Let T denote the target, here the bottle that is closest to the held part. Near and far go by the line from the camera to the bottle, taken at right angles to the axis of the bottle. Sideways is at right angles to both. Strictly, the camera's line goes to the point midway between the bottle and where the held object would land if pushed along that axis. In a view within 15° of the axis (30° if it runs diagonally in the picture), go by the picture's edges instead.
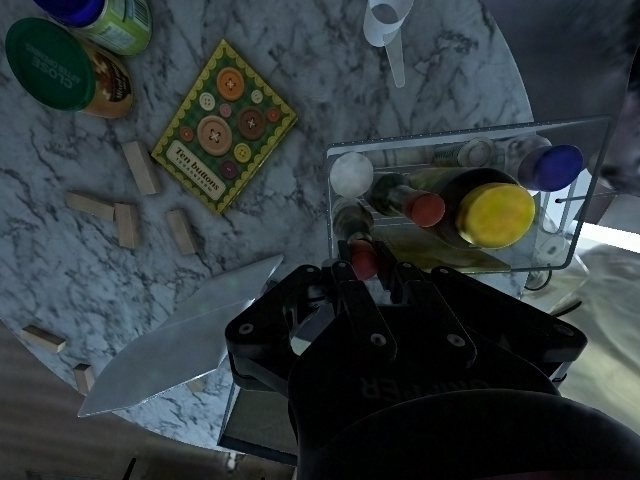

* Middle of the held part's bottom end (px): (358, 254)
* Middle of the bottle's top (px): (362, 250)
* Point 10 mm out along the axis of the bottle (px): (364, 255)
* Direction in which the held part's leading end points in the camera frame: [0.01, -0.41, 0.91]
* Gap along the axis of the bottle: 3 mm
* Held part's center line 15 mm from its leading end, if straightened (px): (360, 261)
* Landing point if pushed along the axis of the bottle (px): (357, 252)
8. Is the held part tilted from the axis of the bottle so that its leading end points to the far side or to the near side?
Near side
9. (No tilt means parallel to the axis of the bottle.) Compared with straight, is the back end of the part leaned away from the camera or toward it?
Away from the camera
